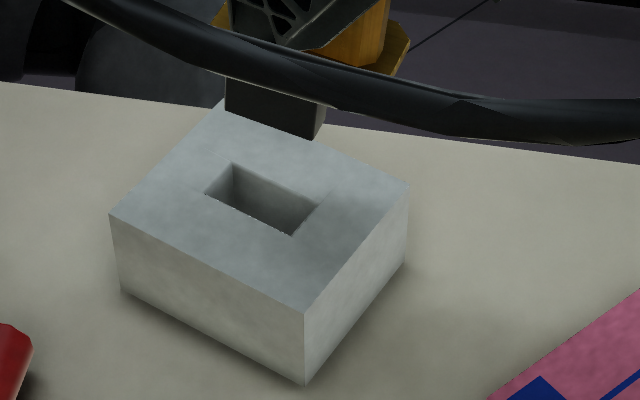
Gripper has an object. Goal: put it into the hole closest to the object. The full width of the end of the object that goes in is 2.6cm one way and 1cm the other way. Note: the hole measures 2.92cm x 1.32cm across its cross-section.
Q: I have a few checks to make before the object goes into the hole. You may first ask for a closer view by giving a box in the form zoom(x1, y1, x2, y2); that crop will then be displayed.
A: zoom(110, 60, 390, 340)
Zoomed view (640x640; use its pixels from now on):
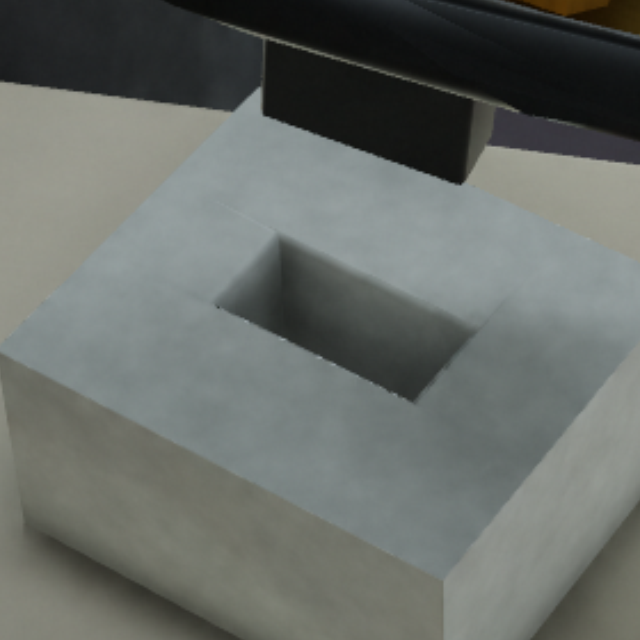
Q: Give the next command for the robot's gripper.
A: Swing the object's back end 4 degrees to the left and 3 degrees away from the viewer, pivoting on its lower end. Twist it 11 degrees clockwise, as seen from its back end. Move the object 4.7 mm to the left and 1.2 mm toward the viewer. Then slide it straight in.
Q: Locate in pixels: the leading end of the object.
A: [375, 127]
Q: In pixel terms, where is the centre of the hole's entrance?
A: [344, 315]
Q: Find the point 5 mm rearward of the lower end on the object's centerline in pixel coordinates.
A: [378, 97]
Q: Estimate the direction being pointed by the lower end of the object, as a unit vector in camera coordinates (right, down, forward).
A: [-0.08, 0.64, 0.77]
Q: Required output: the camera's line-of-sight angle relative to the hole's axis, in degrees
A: 42 degrees
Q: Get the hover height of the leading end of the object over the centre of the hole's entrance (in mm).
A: 31.1 mm
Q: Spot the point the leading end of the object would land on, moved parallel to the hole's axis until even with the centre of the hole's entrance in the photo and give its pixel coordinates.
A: [381, 307]
